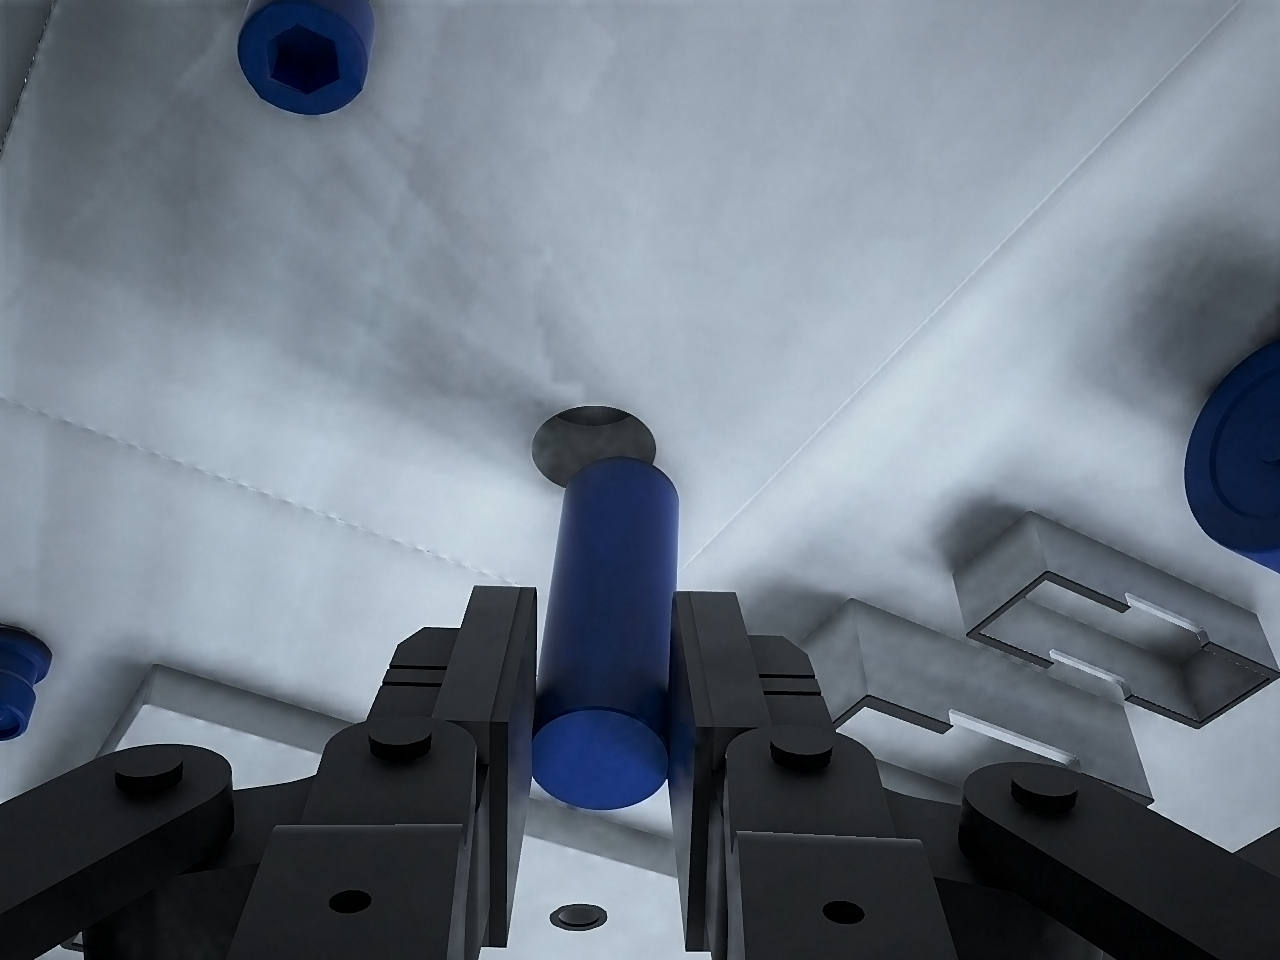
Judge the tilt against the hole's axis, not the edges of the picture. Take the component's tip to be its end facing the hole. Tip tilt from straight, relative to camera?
12° away from the camera.
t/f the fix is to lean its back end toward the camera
false
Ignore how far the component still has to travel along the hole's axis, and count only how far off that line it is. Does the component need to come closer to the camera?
Yes.
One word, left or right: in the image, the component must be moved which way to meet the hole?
left
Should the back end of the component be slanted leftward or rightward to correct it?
It should be slanted rightward.
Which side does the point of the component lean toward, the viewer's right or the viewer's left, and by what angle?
The viewer's right, 4°
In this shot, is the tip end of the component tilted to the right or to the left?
It's tilted to the right.
